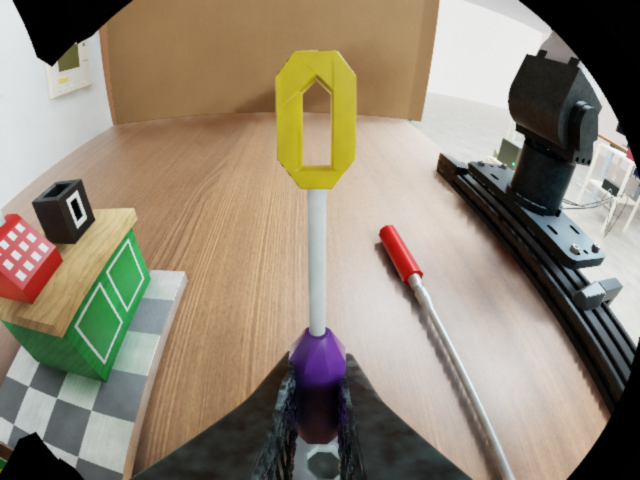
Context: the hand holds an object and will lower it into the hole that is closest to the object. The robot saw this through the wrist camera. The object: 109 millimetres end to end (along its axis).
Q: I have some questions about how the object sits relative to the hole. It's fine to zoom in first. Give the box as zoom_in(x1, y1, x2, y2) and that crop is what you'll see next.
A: zoom_in(200, 260, 420, 480)
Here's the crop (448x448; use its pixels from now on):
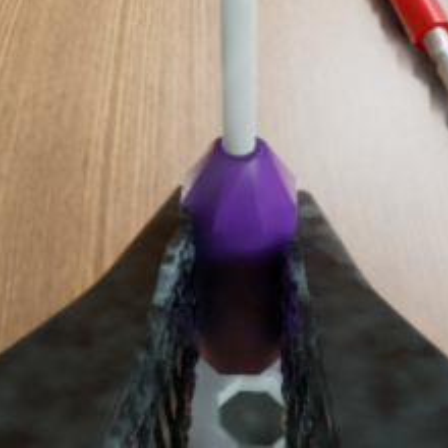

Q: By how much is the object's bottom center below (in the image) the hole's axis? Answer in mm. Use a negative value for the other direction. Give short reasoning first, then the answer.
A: Bottom at (240, 344), hole at (256, 410)
Gap along the axis ≈ 31.5 mm
Pushed straight in, it lands at (233, 383)
Its miss has a component of 26.7 px up in the image
Scale that way ≈ 4.22 px/mm
Offset = 26.7 / 4.22 = 6.3 mm
Final answer: -6.3

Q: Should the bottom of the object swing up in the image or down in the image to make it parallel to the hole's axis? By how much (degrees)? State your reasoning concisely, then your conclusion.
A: Bottom at (240, 344)
50 mm back along its center line: (238, 119)
If it were straight, that would be at (262, 207)
The difference has a component of 96.6 px up in the image
At about 7.28 px/mm, that's 96.6 / 7.28 = 13.3 mm
Its back end leans asin(13.3 / 50) = 15° that way, so its bottom points down in the image
Final answer: 15° up

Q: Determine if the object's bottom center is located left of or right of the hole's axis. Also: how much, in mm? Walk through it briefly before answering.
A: Bottom at (240, 344), hole at (256, 410)
Gap along the axis ≈ 31.5 mm
Pushed straight in, it lands at (233, 383)
Its miss has a component of 22.9 px left
Scale that way ≈ 4.7 px/mm
Offset = 22.9 / 4.7 = 4.9 mm
Final answer: 4.9 mm left

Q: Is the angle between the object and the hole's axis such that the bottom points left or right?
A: right

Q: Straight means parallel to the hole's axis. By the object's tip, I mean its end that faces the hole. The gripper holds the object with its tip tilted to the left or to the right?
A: The tip is tilted to the right.
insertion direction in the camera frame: [-0.05, 0.80, 0.60]
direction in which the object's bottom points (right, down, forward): [0.00, 0.93, 0.36]
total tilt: 16°
